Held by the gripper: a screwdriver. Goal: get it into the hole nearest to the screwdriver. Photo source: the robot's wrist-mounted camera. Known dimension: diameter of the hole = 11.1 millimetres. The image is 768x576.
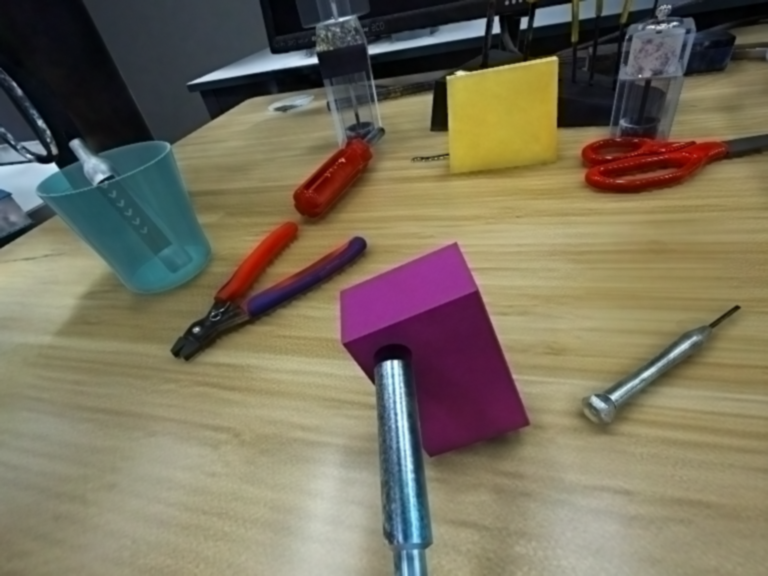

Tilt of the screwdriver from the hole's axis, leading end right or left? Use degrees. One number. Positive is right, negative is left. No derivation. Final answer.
4

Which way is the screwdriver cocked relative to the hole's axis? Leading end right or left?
Right

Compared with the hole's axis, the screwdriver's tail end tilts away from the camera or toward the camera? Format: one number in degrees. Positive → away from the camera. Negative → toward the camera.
15

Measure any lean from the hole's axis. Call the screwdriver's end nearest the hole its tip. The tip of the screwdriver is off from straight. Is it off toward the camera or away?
toward

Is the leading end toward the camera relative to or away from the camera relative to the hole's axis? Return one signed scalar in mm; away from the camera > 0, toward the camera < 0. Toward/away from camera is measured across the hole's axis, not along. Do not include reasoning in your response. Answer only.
-2.1

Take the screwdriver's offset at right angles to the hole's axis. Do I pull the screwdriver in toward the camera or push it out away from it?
Push it out away from the camera, 2.1 mm.

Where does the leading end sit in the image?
(393, 366)

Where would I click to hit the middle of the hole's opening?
(392, 357)

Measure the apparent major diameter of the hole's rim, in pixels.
40 px

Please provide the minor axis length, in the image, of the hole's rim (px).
27 px

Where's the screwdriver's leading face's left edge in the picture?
(374, 368)

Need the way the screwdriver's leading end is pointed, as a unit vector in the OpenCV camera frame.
[-0.06, -0.80, 0.59]

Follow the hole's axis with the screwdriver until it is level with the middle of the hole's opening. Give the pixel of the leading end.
(391, 352)
